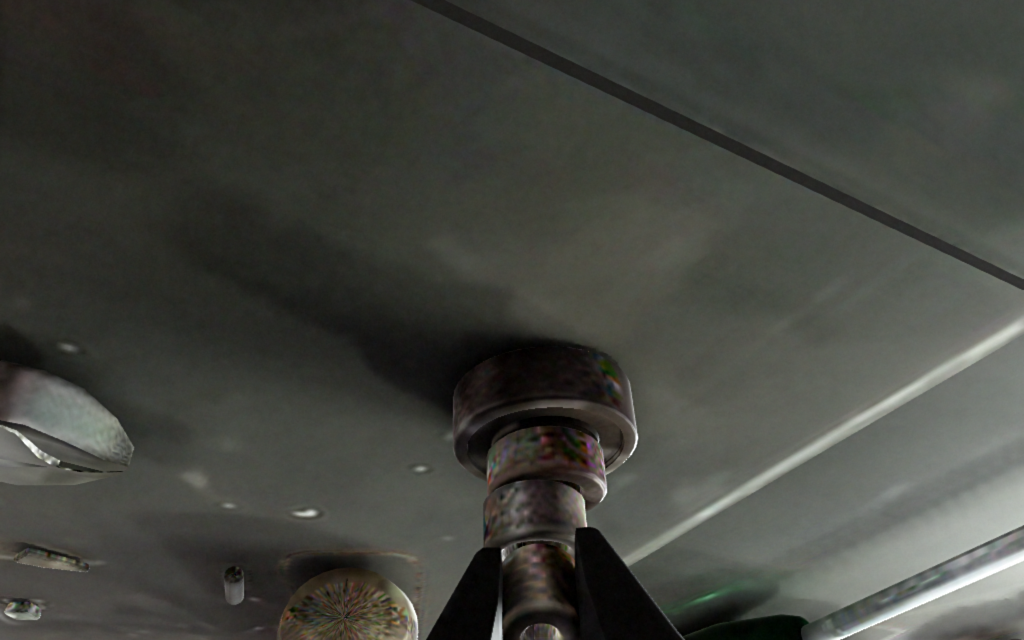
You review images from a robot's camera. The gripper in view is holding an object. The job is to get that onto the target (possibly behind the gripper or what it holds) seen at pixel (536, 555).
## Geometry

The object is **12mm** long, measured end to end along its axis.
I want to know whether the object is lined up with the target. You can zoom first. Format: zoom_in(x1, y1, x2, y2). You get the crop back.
zoom_in(460, 430, 670, 640)
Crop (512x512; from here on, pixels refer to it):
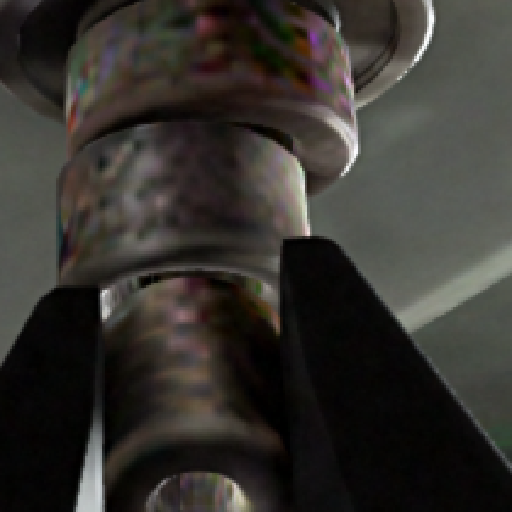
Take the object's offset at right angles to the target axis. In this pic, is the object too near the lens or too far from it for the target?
Too near
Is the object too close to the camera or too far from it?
Too close
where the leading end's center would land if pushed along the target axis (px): [188, 275]
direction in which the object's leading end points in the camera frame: [-0.01, -0.45, 0.89]
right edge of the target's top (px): [316, 299]
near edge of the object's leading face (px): [187, 267]
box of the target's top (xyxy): [57, 254, 313, 353]
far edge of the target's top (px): [189, 353]
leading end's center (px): [191, 341]
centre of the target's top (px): [186, 306]
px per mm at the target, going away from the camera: 6.2
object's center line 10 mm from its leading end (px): [198, 476]
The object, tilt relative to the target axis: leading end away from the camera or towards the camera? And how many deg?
away, 25°
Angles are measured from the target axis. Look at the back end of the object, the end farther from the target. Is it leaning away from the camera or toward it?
Toward it
